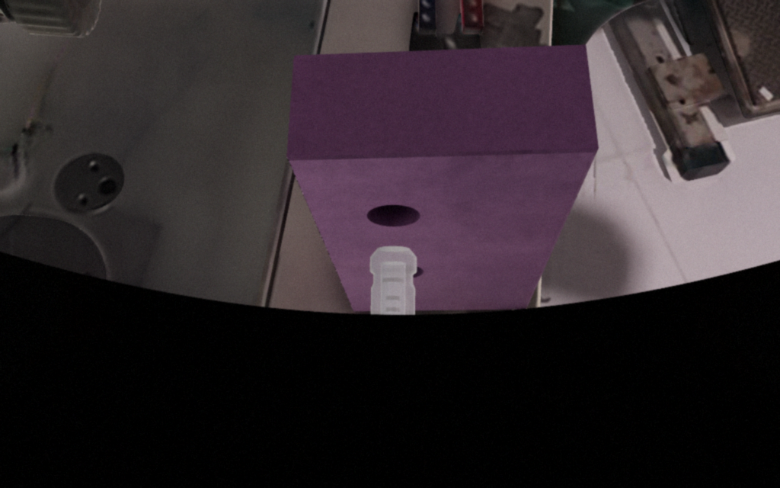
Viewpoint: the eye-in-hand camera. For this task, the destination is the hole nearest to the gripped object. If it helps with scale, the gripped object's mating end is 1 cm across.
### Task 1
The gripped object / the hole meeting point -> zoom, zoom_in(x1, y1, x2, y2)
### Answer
zoom_in(240, 100, 460, 320)
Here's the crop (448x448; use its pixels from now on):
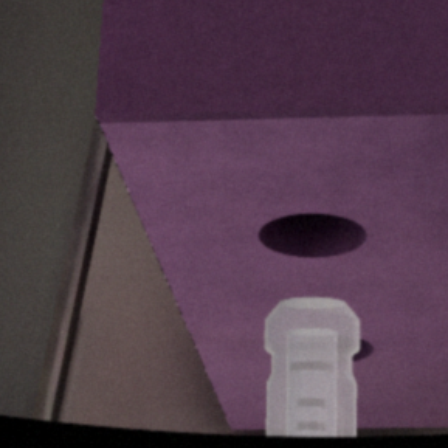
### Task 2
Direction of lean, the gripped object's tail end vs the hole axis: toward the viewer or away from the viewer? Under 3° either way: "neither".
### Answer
Away
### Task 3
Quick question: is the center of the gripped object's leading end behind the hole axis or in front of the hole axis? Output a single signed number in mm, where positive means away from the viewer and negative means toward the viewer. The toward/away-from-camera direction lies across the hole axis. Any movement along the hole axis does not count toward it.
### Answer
-6
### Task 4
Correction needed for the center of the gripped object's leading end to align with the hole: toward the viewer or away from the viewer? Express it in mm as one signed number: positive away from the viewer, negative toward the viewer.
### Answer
6
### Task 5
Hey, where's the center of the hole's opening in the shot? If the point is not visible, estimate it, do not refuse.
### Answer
[312, 236]
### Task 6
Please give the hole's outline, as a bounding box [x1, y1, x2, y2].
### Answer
[258, 213, 366, 257]
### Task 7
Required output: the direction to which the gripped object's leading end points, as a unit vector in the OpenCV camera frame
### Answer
[0.01, -0.98, 0.18]
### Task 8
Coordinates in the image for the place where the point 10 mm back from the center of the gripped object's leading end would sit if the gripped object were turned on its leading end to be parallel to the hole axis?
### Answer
[312, 394]
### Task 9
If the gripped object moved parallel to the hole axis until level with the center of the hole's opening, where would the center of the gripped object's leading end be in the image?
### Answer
[313, 212]
